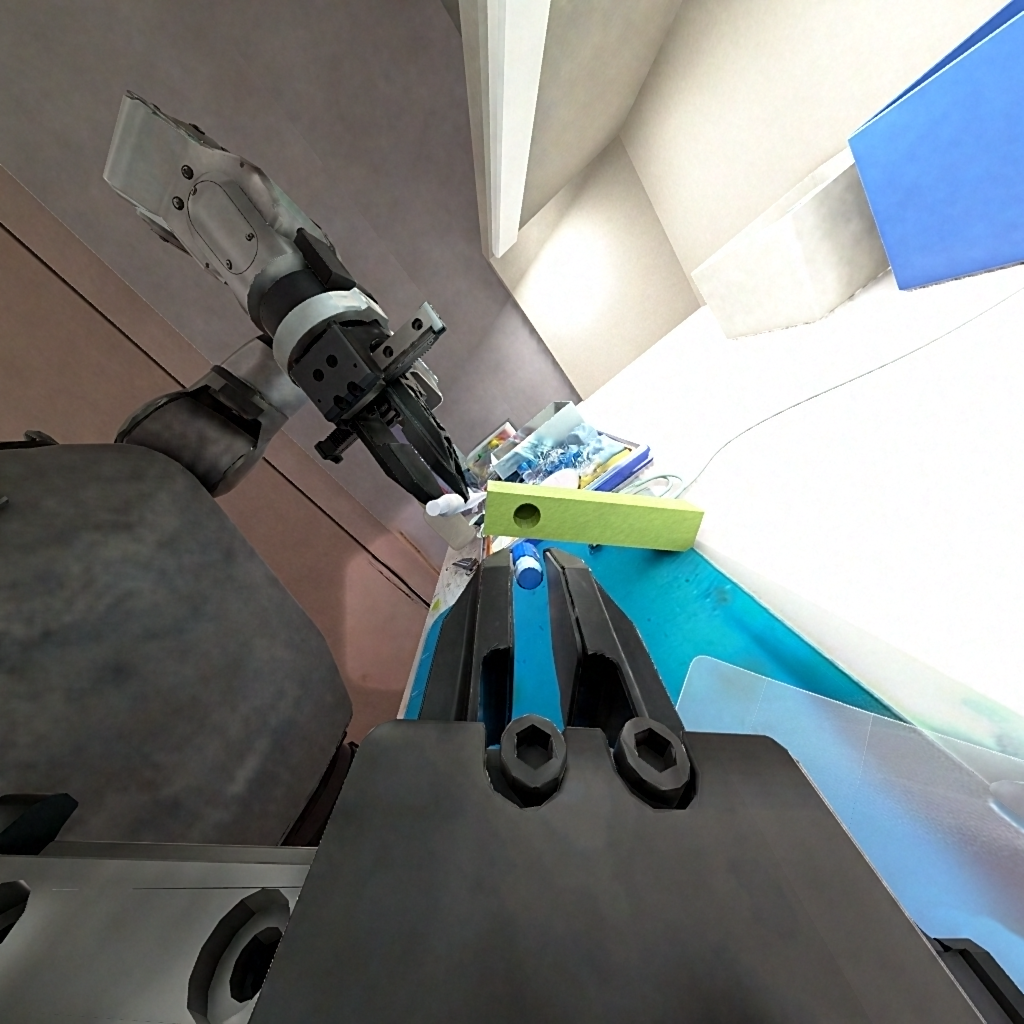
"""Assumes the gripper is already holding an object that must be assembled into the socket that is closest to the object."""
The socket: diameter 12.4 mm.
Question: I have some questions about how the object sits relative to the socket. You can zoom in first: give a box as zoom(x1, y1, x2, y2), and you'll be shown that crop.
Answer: zoom(440, 470, 580, 610)
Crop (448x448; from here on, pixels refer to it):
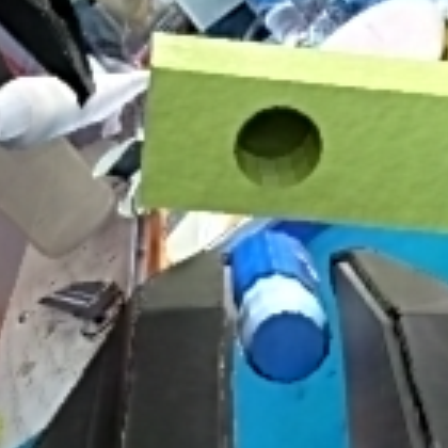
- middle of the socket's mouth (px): (278, 148)
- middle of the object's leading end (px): (267, 274)
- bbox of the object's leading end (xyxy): [220, 229, 313, 317]
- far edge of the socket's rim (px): (287, 187)
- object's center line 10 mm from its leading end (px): (277, 308)
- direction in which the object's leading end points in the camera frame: [-0.07, -0.23, 0.97]
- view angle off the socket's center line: 22.2°
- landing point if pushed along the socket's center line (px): (249, 180)
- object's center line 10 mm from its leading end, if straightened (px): (275, 318)
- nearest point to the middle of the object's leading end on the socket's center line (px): (303, 235)
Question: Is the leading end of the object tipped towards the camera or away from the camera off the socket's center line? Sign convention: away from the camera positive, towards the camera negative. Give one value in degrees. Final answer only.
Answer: 6.9
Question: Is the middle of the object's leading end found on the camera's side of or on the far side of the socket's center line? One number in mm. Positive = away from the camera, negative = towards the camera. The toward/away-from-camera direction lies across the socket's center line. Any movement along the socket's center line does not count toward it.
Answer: 3.8
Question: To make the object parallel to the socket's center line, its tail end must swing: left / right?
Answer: left
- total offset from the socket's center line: 6.3 mm
